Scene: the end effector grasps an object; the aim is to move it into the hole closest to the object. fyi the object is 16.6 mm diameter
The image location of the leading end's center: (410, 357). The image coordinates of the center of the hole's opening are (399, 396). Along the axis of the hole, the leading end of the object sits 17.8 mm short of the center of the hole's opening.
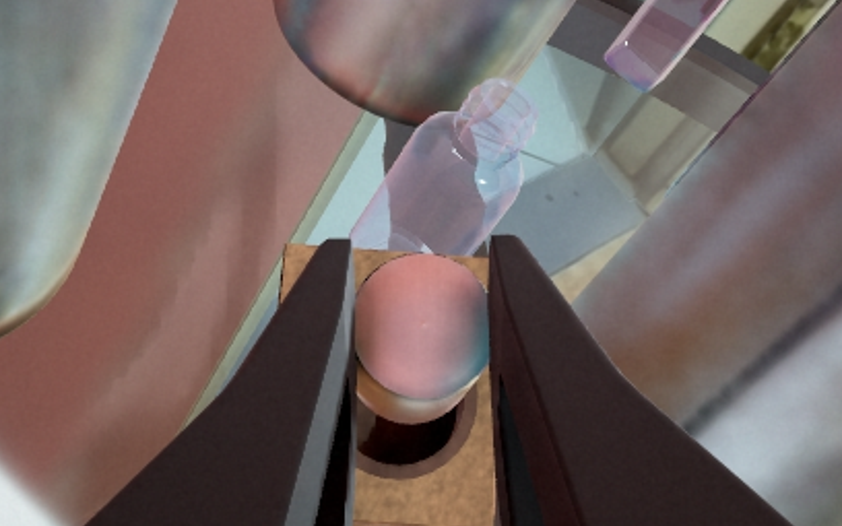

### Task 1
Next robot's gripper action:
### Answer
Move the object 0.9 mm left and 2.9 mm down in the image. Then guide it straight in.
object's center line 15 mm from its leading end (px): (419, 335)
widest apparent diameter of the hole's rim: 135 px
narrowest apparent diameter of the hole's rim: 130 px
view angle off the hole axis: 7°
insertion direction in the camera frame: [-0.06, 0.36, 0.93]
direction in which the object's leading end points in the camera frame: [-0.08, 0.38, 0.92]
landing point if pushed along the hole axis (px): (405, 376)
